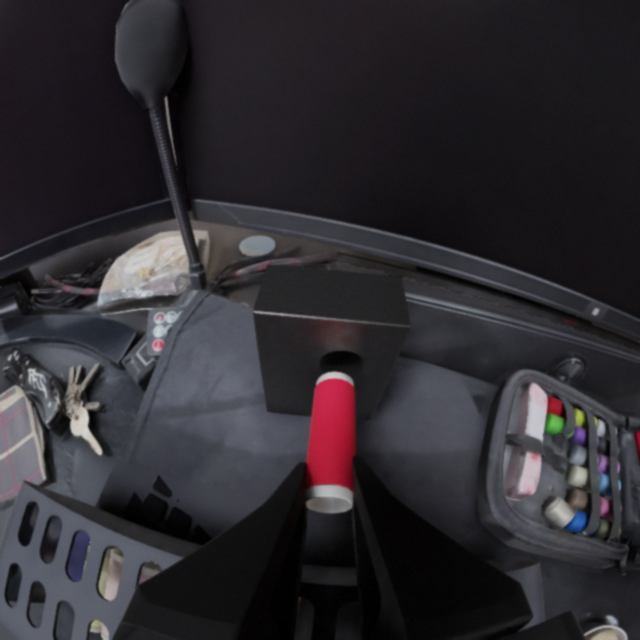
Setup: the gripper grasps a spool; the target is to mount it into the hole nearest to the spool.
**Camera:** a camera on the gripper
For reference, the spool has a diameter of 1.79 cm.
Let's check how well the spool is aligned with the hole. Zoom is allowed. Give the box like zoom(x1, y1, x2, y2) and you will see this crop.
zoom(220, 280, 490, 550)
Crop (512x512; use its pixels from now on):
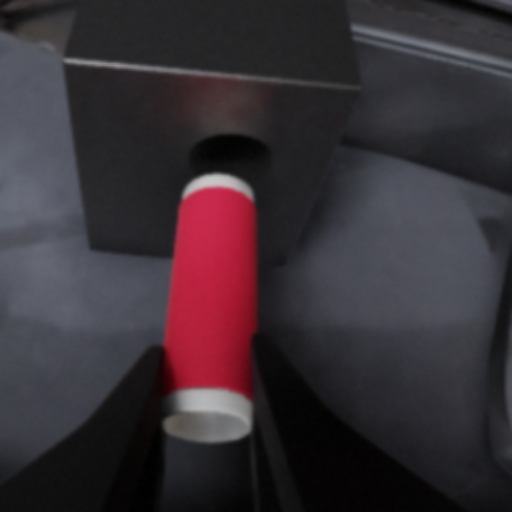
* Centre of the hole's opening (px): [231, 160]
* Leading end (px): [218, 198]
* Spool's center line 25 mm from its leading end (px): [214, 284]
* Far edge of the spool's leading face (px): [217, 221]
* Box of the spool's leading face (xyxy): [182, 172, 254, 221]
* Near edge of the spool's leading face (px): [219, 172]
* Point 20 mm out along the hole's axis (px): [228, 231]
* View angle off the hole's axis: 54°
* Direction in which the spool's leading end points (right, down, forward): [0.07, -0.57, 0.82]
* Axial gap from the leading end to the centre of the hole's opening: 10.0 mm
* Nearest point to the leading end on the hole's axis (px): [230, 194]
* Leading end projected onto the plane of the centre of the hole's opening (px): [219, 163]
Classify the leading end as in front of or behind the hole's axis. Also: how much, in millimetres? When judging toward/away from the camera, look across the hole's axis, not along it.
1.6 mm behind
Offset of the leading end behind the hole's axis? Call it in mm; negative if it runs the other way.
1.6
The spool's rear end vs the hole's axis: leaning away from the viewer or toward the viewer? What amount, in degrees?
11° toward
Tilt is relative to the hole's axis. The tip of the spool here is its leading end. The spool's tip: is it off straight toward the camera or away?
Away, by 11°.
